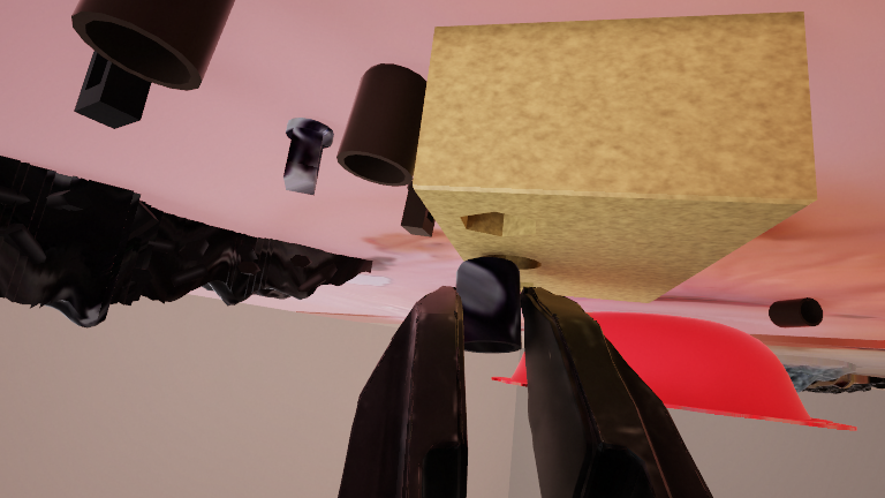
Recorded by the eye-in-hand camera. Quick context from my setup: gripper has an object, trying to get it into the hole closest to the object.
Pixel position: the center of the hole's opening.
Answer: (509, 262)
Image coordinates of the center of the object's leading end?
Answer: (488, 261)
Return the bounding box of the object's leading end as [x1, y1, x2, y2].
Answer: [459, 250, 516, 271]
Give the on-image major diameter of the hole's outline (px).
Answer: 64
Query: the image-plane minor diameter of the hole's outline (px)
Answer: 14
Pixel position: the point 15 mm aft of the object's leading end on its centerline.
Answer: (487, 324)
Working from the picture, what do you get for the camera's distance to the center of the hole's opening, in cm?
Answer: 11.4 cm
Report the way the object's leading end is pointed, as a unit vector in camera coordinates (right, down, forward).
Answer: [0.04, -0.92, 0.38]
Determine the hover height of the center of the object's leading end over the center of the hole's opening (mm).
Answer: 1.3
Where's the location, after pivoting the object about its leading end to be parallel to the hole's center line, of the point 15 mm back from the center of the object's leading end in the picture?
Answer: (481, 325)
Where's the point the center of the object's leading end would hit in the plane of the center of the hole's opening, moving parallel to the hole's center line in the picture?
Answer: (488, 256)
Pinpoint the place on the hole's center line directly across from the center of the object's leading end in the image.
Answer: (508, 267)
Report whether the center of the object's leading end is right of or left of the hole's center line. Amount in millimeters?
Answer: 5.0 mm left
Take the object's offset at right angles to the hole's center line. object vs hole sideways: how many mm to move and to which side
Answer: 5.0 mm, right
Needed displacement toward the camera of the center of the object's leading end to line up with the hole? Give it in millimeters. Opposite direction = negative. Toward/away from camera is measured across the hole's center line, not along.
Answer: -4.9
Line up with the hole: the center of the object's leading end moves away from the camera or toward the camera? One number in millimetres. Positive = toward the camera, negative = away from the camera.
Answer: -4.9
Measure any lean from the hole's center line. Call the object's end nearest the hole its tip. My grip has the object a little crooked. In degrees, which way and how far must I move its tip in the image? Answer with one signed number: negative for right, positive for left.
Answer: -5°
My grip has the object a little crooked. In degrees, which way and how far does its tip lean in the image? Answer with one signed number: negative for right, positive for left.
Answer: 5°
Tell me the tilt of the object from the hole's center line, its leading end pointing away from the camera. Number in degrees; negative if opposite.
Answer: 9
